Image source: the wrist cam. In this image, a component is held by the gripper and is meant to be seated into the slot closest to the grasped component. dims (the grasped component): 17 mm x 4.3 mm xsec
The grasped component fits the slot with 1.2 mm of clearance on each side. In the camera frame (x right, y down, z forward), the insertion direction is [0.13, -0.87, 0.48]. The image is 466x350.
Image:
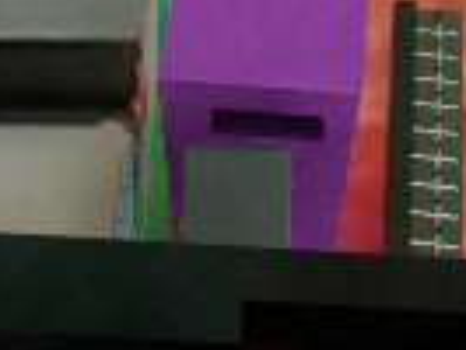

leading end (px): (238, 144)
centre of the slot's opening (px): (266, 125)
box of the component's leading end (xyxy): [185, 139, 291, 149]
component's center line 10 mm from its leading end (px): (236, 203)
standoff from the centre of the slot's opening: 7 mm
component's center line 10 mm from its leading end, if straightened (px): (231, 196)
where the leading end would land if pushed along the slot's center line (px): (243, 107)

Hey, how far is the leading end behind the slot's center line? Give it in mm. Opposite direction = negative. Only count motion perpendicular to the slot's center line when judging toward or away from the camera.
-4

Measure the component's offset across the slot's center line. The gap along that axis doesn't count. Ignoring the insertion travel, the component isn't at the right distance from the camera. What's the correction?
Move it farther from the camera.

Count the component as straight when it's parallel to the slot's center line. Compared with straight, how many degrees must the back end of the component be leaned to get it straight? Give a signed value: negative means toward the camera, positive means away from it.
-13.6°

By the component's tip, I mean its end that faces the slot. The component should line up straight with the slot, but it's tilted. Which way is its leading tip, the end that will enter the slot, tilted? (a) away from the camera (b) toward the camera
b

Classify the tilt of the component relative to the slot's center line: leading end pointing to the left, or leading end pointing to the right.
left
